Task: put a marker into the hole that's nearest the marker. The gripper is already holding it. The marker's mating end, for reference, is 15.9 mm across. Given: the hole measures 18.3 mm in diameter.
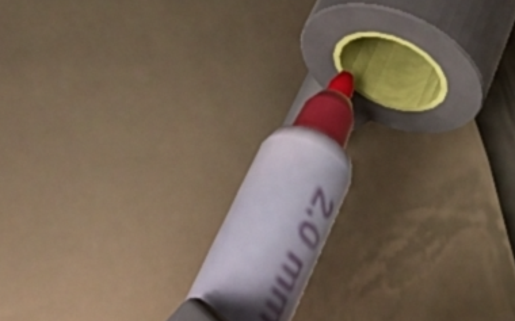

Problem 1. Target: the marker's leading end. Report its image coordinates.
(347, 73)

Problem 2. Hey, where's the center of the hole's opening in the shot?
(389, 72)

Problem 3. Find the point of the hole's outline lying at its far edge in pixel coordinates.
(376, 99)

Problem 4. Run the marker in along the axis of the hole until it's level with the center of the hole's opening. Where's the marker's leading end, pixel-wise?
(351, 66)

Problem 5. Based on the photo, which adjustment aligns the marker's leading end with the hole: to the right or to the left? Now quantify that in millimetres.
Right, 6.5 mm

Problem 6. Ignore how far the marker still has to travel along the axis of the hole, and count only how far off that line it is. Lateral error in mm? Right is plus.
-6.5 mm

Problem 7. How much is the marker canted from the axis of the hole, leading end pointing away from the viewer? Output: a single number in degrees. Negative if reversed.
-1

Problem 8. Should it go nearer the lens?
Yes

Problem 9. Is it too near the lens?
No

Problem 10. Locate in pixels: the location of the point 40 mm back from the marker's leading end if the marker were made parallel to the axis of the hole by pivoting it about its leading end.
(258, 265)

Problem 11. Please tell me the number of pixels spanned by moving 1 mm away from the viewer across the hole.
3.3

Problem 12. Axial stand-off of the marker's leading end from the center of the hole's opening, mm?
1.6 mm
